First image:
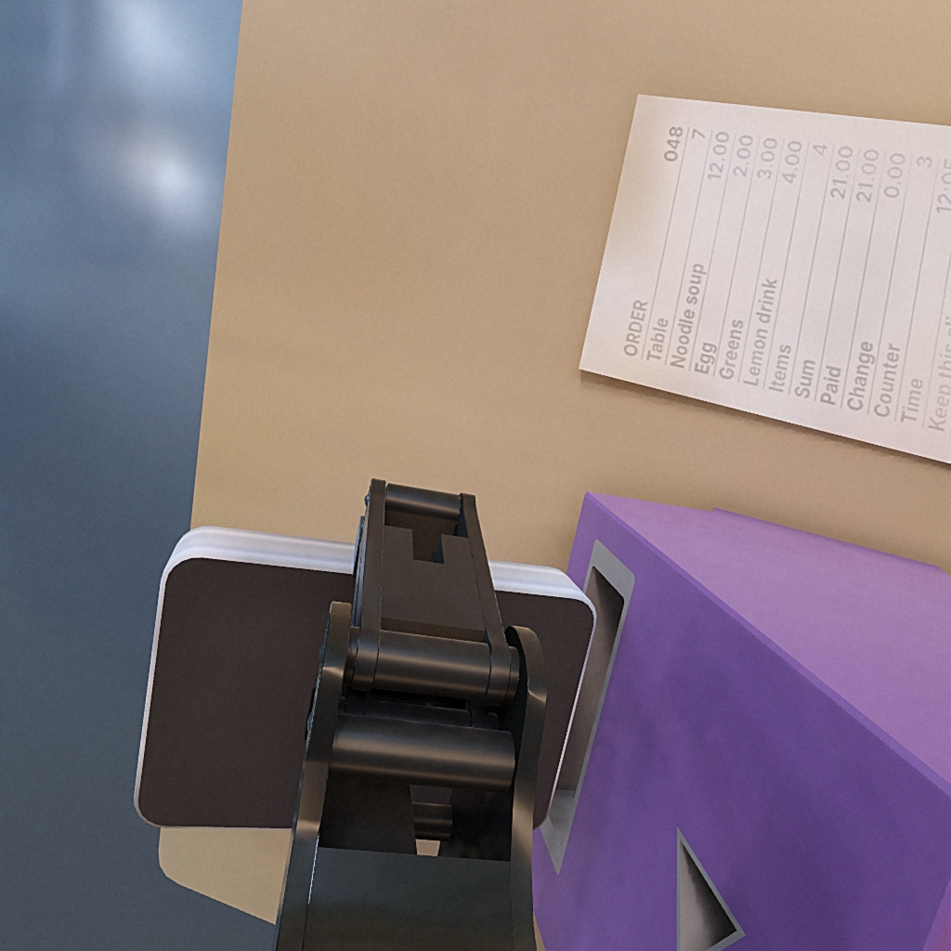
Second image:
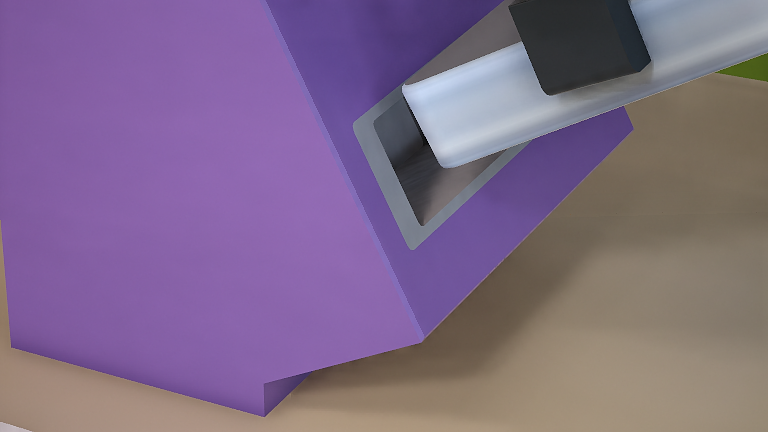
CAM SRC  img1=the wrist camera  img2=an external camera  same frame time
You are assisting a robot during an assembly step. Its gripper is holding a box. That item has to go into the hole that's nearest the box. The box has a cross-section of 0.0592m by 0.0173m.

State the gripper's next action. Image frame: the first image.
Tilt the box's tail end 2° away from the viewer, pivoting on its leading end. Shift the box 7.9 mm away from the viewer. Then guide it straight in.
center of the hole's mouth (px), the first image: [577, 702]
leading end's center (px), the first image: [560, 701]
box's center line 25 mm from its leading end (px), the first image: [457, 694]
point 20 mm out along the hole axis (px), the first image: [499, 695]
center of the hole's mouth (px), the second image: [470, 111]
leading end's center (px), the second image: [477, 77]
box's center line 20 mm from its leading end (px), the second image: [561, 44]
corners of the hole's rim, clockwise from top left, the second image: [371, 122], [515, 5], [558, 102], [421, 228]
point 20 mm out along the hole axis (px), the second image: [554, 84]
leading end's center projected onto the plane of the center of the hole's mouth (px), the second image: [447, 87]
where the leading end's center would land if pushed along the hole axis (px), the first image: [590, 704]

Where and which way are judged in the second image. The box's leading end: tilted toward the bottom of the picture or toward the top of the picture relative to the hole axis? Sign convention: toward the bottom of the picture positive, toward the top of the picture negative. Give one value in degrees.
3

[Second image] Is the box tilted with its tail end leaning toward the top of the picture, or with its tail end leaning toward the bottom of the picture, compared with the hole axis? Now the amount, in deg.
3° up
